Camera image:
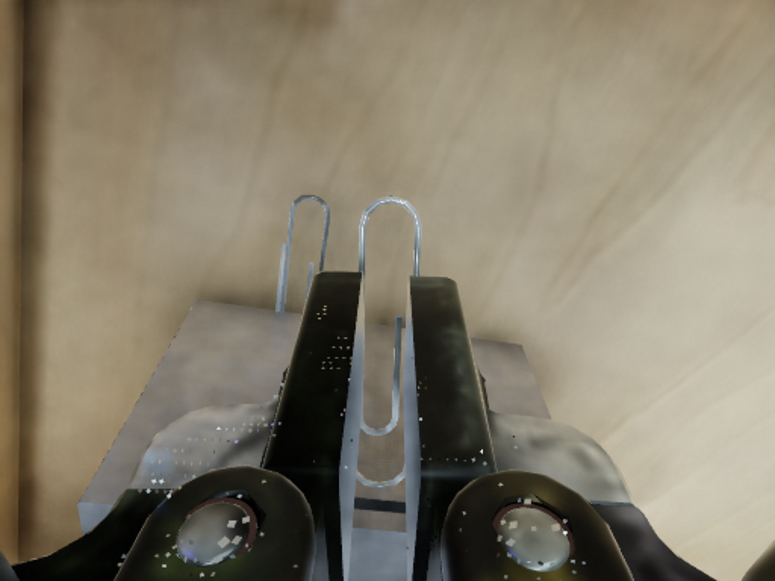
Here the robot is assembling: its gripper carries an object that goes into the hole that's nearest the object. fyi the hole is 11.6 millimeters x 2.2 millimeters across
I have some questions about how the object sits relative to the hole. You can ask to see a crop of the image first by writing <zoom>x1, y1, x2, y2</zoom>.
<zoom>210, 220, 520, 530</zoom>
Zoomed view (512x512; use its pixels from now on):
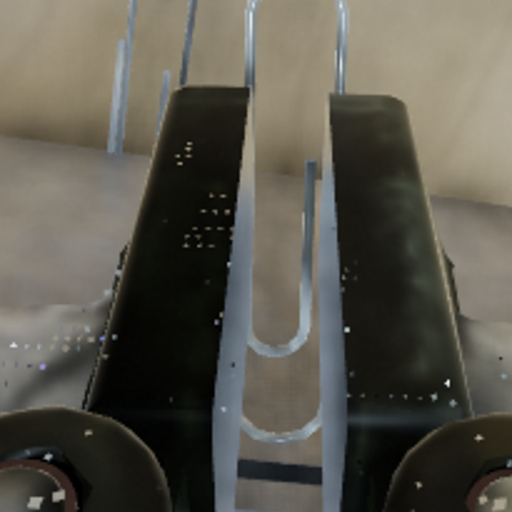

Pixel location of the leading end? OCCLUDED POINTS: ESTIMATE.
(279, 444)

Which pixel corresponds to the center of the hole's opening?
(273, 471)

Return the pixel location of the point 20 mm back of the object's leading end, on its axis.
(283, 267)

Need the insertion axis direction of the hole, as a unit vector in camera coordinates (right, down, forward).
[-0.18, 0.85, 0.50]

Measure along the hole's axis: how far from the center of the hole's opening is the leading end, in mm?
1.5 mm

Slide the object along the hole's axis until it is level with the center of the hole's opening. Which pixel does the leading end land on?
(276, 453)

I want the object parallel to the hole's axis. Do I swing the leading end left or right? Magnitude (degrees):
11° left

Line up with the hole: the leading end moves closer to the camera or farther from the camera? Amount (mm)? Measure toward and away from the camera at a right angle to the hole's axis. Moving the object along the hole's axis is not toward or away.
2.2 mm closer

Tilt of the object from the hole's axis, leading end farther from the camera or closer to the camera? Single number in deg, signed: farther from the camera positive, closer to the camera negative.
-12

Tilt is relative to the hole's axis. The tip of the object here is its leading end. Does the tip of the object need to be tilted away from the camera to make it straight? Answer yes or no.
yes

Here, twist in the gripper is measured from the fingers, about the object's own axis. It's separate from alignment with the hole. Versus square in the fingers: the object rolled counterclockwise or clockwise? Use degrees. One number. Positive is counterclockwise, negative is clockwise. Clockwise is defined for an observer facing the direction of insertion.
+1
